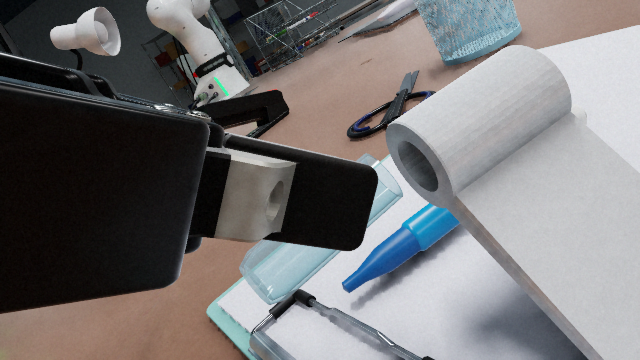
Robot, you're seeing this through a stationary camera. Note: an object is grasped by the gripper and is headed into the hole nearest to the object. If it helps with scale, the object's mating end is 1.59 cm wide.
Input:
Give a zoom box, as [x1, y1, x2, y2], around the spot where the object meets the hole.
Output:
[140, 50, 450, 360]
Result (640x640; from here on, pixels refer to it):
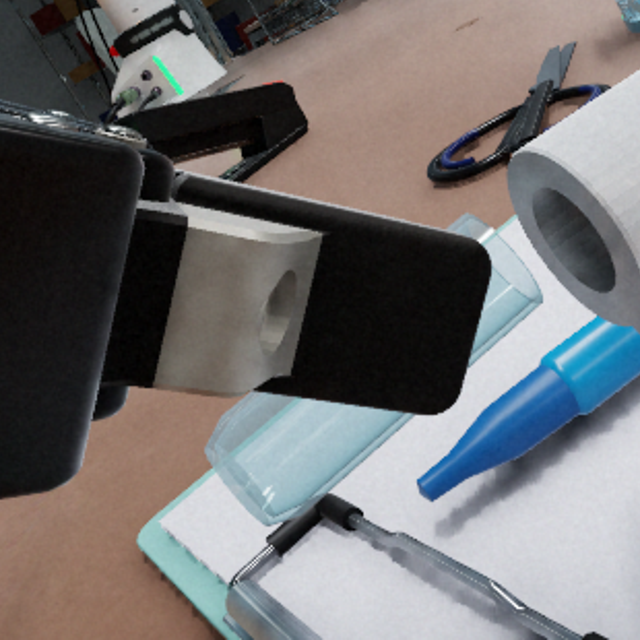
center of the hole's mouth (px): (572, 240)
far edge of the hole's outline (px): (553, 252)
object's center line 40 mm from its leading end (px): (267, 460)
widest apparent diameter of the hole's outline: 126 px
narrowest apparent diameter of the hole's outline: 48 px
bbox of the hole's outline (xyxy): [531, 187, 615, 292]
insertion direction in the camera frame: [0.82, -0.54, 0.19]
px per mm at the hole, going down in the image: 7.5
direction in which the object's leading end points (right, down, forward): [0.76, -0.64, 0.11]
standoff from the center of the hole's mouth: 9.9 mm
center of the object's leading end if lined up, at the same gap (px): (514, 280)
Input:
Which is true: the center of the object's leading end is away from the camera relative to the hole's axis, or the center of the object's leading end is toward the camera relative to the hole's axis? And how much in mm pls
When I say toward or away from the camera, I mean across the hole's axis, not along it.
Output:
toward, 0.9 mm
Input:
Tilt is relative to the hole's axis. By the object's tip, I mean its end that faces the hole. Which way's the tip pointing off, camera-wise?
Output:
Toward the camera.
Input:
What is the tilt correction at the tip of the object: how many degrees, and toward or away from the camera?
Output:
5° away from the camera
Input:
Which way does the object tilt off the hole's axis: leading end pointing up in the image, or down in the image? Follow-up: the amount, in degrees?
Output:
up, 6 degrees
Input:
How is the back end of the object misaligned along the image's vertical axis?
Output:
Tilted down
